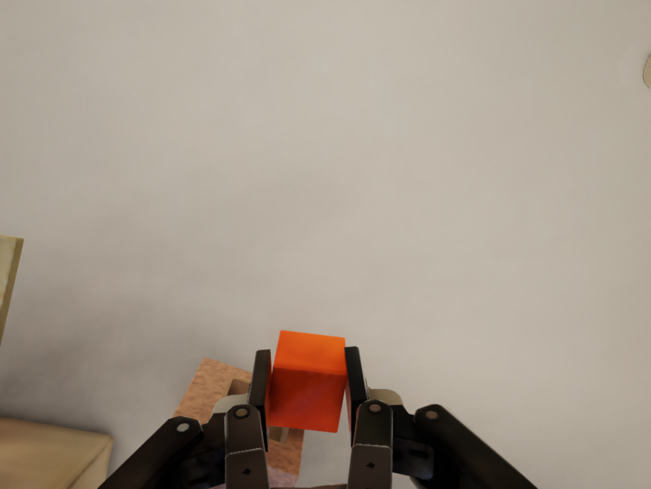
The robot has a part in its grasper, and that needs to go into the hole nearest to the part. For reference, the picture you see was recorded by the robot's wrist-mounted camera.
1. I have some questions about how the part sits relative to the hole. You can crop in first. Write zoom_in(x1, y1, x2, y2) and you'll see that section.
zoom_in(180, 249, 420, 489)
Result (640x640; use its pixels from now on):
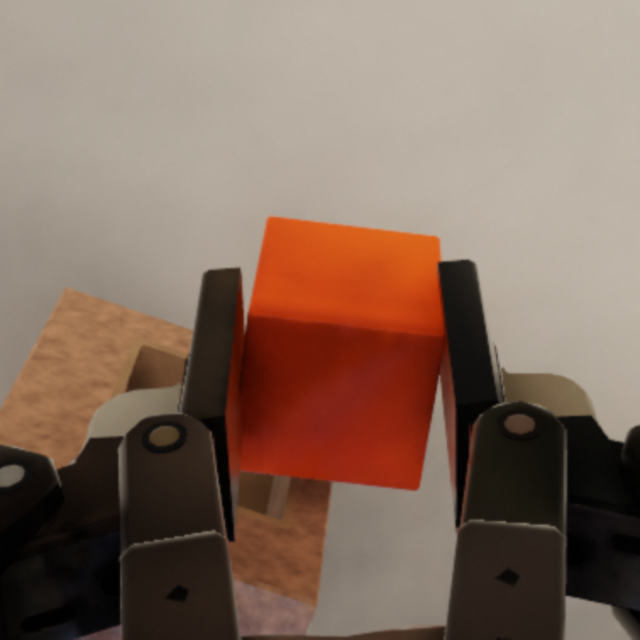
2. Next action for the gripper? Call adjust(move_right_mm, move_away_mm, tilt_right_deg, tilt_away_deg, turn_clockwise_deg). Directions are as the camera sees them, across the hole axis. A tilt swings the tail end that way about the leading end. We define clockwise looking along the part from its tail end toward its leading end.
adjust(-18.9, 5.0, 12, 2, 2)
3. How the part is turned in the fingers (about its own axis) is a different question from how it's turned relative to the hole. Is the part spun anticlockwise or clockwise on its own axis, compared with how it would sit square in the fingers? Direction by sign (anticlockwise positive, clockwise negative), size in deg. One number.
-3
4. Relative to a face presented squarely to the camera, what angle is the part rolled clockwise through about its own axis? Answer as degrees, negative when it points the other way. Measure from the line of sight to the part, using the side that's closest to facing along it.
-2
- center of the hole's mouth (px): (208,426)
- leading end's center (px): (329,421)
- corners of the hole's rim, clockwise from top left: (141,343), (304,399), (283,521), (96,458)
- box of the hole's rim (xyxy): [96, 343, 304, 521]
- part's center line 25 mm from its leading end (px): (347,292)
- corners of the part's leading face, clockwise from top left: (250,357), (416,377), (419,494), (229,472)
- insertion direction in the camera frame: [-0.35, 0.89, 0.31]
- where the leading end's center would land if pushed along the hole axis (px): (301,487)
